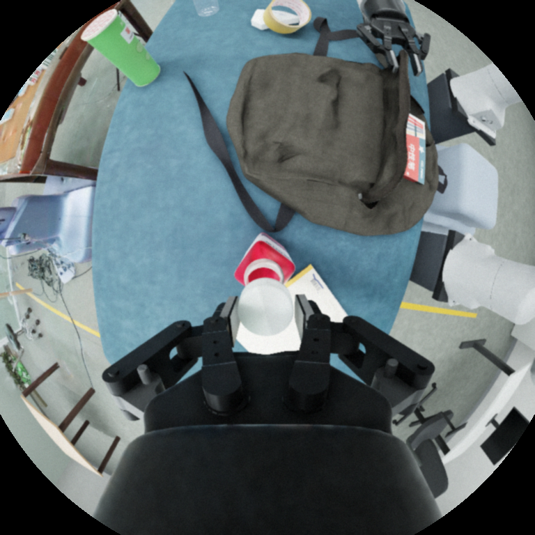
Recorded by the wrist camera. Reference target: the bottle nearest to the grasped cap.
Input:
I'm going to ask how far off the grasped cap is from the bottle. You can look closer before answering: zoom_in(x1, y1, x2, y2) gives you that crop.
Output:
zoom_in(210, 240, 310, 340)
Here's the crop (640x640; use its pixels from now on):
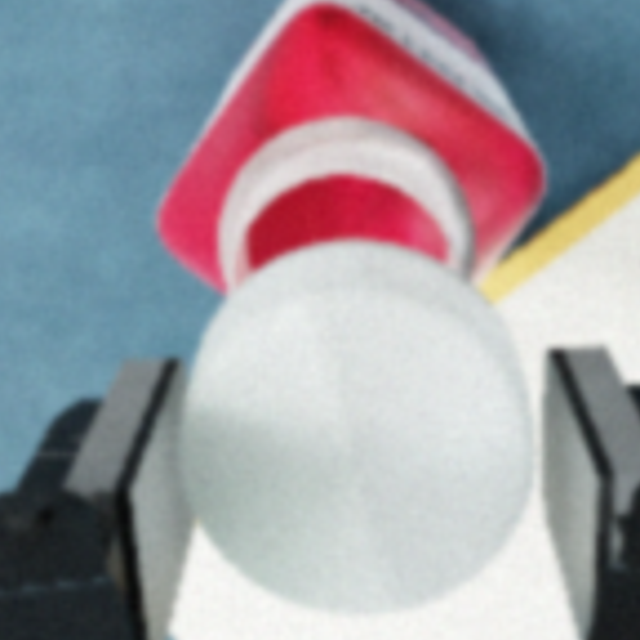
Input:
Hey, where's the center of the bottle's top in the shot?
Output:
(345, 284)
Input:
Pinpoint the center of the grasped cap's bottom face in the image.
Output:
(359, 400)
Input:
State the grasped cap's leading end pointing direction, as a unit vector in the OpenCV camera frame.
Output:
[0.00, -0.23, 0.97]
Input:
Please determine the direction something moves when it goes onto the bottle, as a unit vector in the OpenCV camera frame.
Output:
[-0.01, -0.23, 0.97]
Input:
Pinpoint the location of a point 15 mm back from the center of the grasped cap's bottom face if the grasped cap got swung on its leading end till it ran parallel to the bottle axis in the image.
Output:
(360, 453)
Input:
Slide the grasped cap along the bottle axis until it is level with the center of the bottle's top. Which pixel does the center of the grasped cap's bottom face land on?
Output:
(358, 315)
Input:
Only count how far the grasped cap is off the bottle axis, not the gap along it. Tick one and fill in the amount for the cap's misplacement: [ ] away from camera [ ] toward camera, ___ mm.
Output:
Away from camera, 5 mm
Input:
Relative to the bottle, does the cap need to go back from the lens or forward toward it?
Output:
Forward toward the lens, 5 mm.
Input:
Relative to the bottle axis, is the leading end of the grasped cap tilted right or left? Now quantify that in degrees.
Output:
Right, 1°
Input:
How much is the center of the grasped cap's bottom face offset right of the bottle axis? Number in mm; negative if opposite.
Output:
2
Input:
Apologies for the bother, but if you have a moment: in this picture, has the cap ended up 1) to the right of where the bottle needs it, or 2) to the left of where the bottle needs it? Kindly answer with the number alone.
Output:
1
